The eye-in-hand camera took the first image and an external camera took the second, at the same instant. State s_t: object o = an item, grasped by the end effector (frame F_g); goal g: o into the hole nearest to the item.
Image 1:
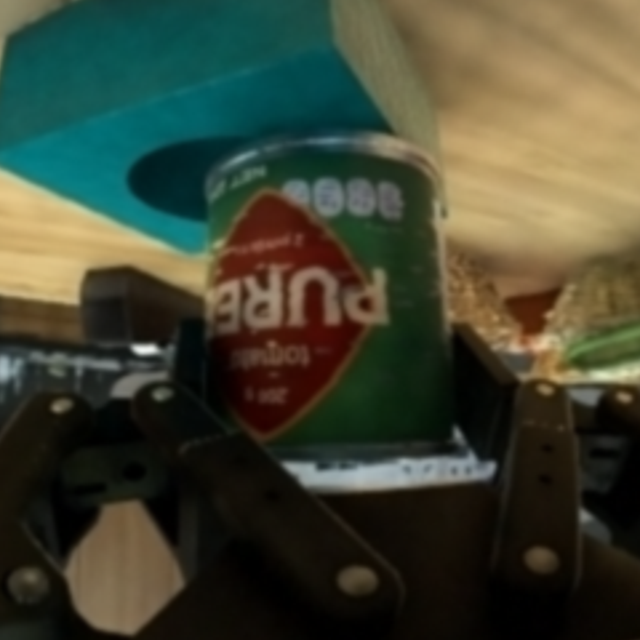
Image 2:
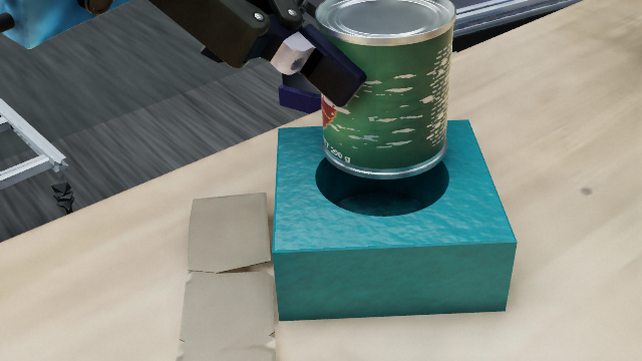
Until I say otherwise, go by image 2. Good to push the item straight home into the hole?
No. Shift the item 0.9 mm left and 25.4 mm closer to the camera. Then slide it straight in.
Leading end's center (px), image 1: (322, 184)
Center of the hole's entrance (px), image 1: (240, 188)
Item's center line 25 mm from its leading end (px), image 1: (325, 268)
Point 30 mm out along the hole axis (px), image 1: (238, 285)
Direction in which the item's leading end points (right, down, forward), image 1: [0.03, -0.95, 0.32]
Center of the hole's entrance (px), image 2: (381, 174)
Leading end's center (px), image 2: (384, 144)
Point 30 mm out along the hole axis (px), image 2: (382, 124)
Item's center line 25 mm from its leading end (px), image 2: (384, 103)
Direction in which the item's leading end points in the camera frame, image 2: [0.05, 0.82, 0.57]
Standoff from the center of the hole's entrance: 2.1 mm
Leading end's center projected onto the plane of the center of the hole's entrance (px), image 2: (384, 147)
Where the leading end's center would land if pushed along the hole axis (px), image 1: (322, 178)
